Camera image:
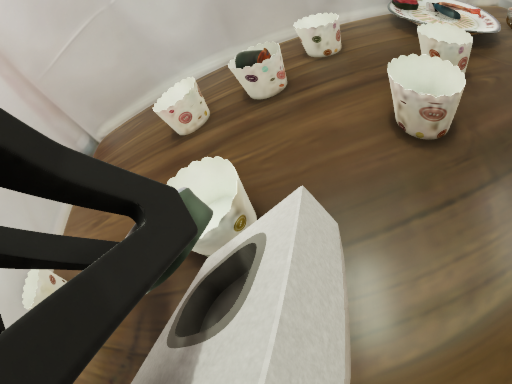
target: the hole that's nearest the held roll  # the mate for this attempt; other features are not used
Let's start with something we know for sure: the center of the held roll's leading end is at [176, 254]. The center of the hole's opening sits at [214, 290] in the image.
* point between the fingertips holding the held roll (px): [159, 240]
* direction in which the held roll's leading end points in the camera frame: [0.69, 0.69, 0.20]
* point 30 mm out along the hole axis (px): [144, 227]
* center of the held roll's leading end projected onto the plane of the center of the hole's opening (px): [214, 287]
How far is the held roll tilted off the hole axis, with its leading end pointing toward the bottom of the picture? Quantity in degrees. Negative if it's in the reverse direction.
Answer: -1
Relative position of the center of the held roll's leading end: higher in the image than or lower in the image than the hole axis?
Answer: higher
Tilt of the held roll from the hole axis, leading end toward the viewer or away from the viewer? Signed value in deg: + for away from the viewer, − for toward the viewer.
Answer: 3
